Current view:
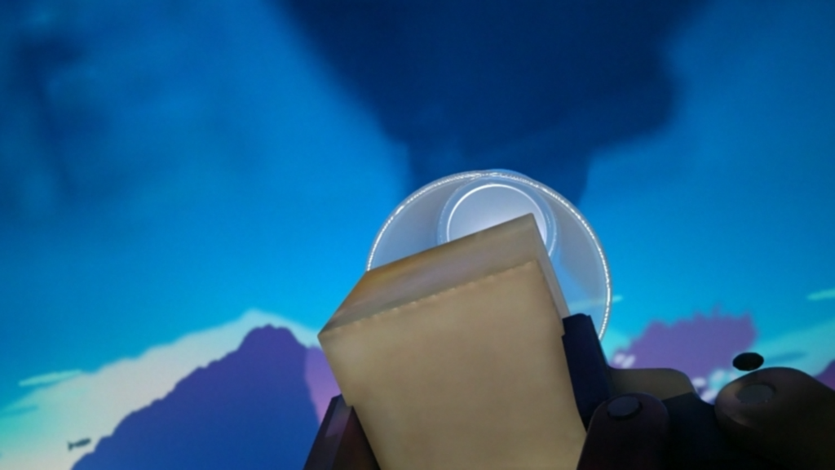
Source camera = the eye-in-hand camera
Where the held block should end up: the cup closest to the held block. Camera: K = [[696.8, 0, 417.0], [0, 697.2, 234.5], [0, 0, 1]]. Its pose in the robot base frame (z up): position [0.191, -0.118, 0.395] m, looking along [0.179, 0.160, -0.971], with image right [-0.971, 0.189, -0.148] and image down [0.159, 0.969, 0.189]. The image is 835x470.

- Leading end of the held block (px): (478, 324)
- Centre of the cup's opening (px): (484, 295)
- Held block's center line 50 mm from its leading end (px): (464, 404)
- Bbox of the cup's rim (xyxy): [368, 177, 605, 405]
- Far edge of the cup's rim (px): (462, 403)
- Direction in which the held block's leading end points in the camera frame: [0.14, -0.22, 0.96]
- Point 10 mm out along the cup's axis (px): (482, 303)
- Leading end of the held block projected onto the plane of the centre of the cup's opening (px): (488, 275)

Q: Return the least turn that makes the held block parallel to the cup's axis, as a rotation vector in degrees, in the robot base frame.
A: [2, 0, 0]

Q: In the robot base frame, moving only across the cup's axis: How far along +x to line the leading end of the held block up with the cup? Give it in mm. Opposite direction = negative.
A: 2.8

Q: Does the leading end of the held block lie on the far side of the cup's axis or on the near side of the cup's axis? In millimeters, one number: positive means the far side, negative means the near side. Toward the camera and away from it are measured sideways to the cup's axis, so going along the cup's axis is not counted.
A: -7.8

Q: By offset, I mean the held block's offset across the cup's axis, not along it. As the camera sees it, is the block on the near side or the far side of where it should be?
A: the near side

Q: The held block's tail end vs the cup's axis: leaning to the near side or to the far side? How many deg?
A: Far side, 2°

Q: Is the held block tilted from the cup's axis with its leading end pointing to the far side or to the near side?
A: Near side

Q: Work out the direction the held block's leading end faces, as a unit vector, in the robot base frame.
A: [0.00, -0.03, -1.00]
